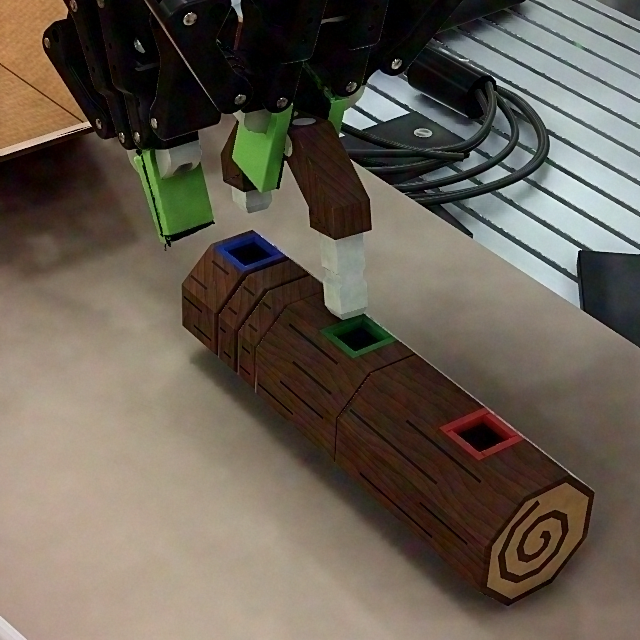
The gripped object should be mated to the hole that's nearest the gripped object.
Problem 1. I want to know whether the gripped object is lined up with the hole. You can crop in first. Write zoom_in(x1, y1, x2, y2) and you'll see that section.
zoom_in(240, 210, 420, 390)
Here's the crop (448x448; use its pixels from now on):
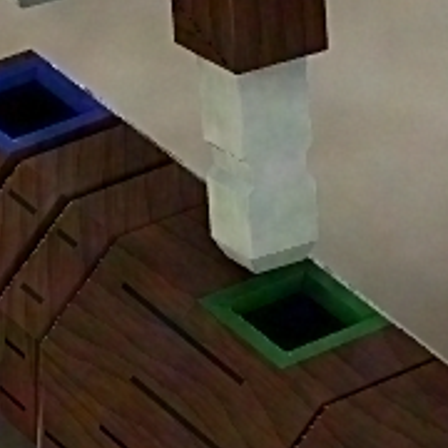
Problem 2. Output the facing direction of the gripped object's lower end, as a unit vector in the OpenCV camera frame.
[0.07, 0.92, 0.40]
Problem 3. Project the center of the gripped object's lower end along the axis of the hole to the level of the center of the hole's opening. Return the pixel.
(265, 279)
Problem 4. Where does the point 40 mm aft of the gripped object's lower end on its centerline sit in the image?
(248, 8)
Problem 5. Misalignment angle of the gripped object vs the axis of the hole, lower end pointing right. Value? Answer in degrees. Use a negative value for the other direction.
+7
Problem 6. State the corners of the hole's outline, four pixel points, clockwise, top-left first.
(228, 303), (303, 274), (361, 319), (285, 350)
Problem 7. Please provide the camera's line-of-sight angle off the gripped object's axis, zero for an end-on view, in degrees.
67°
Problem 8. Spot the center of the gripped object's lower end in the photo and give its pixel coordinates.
(266, 258)
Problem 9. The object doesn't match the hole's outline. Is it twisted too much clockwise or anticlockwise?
clockwise
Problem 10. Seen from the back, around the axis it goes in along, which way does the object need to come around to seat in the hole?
Counterclockwise
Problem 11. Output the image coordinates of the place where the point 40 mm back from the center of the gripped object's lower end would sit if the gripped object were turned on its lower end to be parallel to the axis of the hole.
(278, 31)
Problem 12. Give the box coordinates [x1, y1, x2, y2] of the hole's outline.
[228, 274, 361, 350]
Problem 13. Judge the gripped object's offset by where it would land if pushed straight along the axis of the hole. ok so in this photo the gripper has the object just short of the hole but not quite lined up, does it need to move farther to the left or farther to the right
farther to the right
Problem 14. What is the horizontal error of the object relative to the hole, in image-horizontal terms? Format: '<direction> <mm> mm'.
left 5 mm
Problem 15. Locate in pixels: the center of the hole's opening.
(294, 311)
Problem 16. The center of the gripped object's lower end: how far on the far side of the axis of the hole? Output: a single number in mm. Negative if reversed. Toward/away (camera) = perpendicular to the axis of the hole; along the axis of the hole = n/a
+8
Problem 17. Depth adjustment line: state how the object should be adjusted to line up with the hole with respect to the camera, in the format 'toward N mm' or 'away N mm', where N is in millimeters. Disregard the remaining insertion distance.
toward 8 mm
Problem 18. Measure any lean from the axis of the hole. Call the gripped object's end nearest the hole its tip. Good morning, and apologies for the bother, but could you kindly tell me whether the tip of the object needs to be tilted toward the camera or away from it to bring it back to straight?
Away
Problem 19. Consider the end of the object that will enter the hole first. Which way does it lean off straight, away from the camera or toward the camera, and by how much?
Toward the camera, 11°
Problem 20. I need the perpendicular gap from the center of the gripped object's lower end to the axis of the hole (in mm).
9 mm
